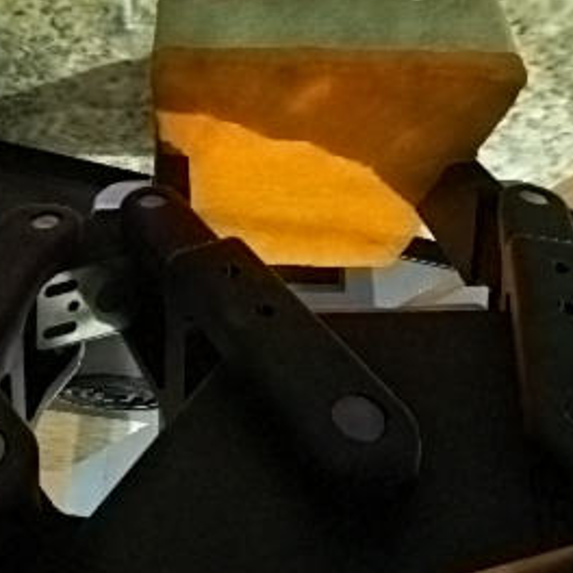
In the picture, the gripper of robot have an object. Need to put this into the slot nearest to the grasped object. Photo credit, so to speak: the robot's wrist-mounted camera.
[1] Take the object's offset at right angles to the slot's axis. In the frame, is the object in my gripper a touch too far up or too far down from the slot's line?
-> up
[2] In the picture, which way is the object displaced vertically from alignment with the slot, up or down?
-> Up
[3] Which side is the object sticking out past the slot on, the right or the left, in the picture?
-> right
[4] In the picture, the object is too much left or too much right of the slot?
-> Too much right
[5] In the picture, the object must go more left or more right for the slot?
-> More left
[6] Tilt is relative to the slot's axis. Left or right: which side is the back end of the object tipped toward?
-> Right
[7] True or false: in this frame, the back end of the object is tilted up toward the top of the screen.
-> True
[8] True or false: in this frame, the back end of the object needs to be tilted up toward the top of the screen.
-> False
